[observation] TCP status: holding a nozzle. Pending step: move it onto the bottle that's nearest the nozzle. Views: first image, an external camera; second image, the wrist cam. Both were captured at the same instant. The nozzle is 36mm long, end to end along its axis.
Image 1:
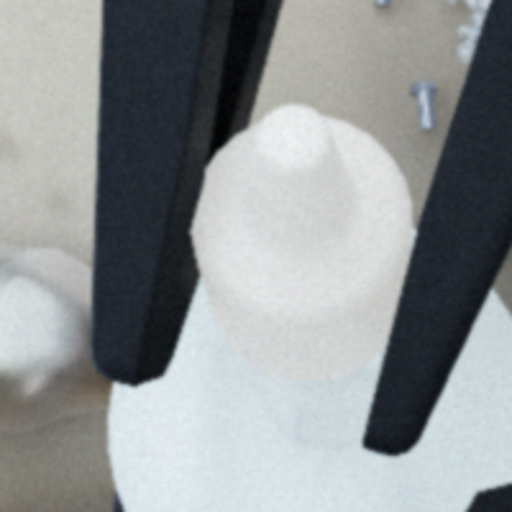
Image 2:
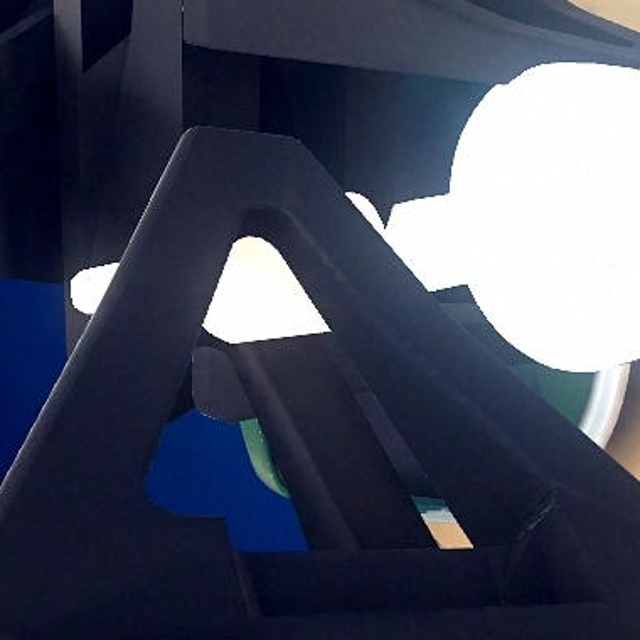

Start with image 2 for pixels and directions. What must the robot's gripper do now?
Tilt the nozzle's tail end 4° down in the image and 4° toward the camera, pivoting on its leading end. Shift the nozzle 2.4 mm away from the camera. Then slide it straight on.
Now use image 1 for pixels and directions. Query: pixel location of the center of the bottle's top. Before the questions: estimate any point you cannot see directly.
[326, 339]
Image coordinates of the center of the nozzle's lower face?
[309, 280]
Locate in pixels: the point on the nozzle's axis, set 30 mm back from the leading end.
[306, 176]
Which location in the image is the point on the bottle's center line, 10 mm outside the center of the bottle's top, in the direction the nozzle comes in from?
[326, 305]
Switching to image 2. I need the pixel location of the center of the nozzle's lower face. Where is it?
[357, 259]
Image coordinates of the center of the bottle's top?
[412, 247]
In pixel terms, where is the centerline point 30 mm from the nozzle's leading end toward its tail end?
[127, 287]
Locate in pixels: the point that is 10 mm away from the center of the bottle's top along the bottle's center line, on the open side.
[350, 259]
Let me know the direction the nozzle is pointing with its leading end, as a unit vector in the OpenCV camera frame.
[0.84, -0.09, 0.53]
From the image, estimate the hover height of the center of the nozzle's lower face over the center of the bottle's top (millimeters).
10.7 mm
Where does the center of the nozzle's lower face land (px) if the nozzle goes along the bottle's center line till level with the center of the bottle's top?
[423, 246]
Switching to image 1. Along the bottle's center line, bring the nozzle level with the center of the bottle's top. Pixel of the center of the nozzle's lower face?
[310, 318]
